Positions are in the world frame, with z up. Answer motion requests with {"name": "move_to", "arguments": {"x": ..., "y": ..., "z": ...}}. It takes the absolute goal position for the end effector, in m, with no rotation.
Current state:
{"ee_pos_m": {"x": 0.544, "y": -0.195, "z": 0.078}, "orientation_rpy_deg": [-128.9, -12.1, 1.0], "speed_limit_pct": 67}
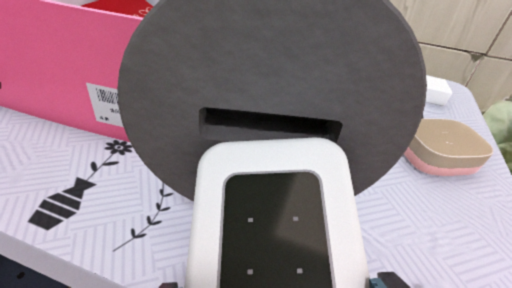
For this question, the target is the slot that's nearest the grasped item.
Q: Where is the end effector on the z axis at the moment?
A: 0.078 m
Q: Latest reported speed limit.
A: 67%
